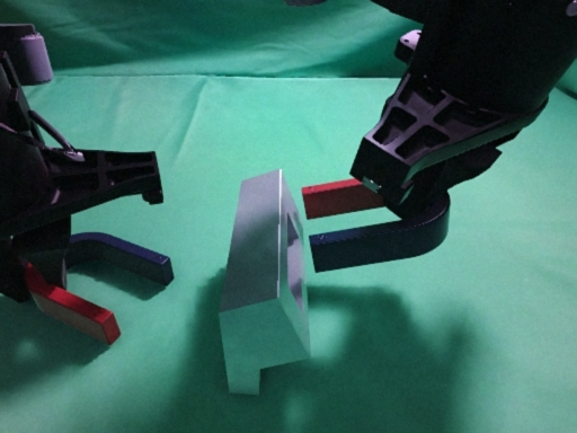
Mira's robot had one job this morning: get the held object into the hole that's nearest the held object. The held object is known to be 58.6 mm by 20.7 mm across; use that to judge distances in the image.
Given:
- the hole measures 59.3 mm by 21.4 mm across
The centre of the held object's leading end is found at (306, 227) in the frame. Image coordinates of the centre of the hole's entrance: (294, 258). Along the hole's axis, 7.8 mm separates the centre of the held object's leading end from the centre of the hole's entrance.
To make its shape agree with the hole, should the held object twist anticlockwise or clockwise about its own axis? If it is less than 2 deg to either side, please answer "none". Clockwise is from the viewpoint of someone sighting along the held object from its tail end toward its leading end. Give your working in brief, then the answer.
Across its leading end, its midline runs from (304, 212) to (309, 240)
Matched to the hole, that would run from (304, 213) to (309, 240)
So it's rolled about 0°
So: none

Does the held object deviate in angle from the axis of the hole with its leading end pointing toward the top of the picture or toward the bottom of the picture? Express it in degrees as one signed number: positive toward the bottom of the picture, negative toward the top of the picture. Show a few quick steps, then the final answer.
Leading end at (306, 227)
50 mm back along its center line: (392, 212)
If it were straight, that would be at (391, 202)
The difference has a component of 9.8 px toward the bottom of the picture
At about 1.77 px/mm, that's 9.8 / 1.77 = 5.5 mm
Its tail end leans asin(5.5 / 50) = 6° that way, so its leading end points toward the top of the picture
So: -6

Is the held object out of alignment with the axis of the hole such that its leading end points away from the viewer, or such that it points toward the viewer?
Toward

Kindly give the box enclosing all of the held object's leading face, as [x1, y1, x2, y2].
[300, 186, 313, 274]

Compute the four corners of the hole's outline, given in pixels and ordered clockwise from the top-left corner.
(287, 211), (299, 238), (302, 314), (287, 285)

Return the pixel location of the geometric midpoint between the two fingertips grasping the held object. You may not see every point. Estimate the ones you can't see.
(405, 199)

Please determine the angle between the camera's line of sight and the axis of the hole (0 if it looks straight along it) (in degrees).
78 deg

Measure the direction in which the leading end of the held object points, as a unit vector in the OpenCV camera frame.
[-0.98, 0.17, 0.07]

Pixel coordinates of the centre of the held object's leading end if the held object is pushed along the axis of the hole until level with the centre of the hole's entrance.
(294, 230)
